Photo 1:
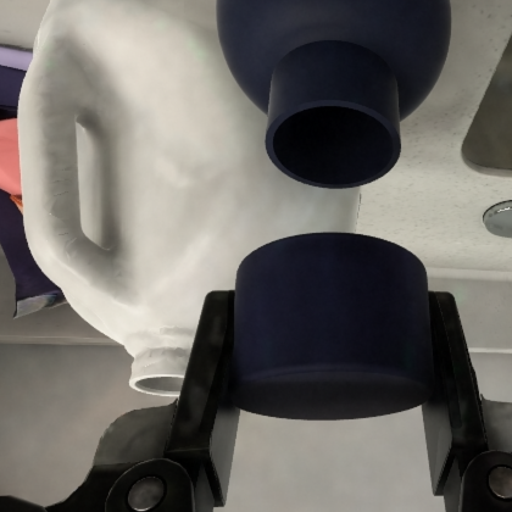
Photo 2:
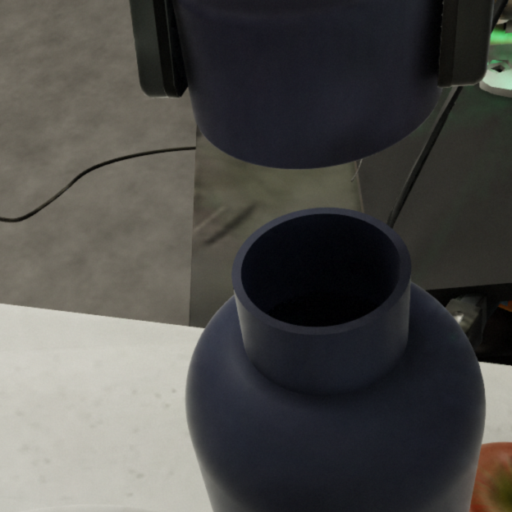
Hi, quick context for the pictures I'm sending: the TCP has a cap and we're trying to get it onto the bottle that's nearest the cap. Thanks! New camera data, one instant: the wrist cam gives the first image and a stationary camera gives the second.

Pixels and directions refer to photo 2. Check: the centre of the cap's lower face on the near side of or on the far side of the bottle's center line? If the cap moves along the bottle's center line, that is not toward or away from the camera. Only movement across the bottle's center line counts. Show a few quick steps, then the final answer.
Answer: Photo 2: leading end at (312, 92), bottle at (318, 267)
Photo 1: leading end at (333, 277), bottle at (333, 149)
Let g be the gap along the axis, d the offset away from photo 2's camera, and s the offset to the right in photo 2
s ≈ 1.1 mm
In photo 2 it looks 30.8 mm out along the axis: 0.68 g + 0.73 d = 30.8
In photo 1 it looks 28.7 mm out along the axis: 0.77 g - 0.63 d - 0.1 s = 28.7
Solving: g = 40.8 mm, d = 4.2 mm
Answer: far side
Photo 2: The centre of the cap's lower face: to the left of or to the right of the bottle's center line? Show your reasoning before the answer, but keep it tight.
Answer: Leading end at (312, 92), bottle at (318, 267)
Gap along the axis ≈ 40.9 mm
Pushed straight on, it lands at (323, 253)
Its miss has a component of 5.5 px right
Scale that way ≈ 4.91 px/mm
Offset = 5.5 / 4.91 = 1.1 mm
Answer: right
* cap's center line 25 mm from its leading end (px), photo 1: (332, 387)
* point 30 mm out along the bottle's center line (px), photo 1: (331, 245)
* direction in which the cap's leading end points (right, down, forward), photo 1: [-0.05, -0.87, 0.48]
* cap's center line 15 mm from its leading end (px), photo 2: (308, 16)
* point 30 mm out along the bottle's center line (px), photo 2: (310, 155)
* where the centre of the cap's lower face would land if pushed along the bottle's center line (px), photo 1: (336, 139)
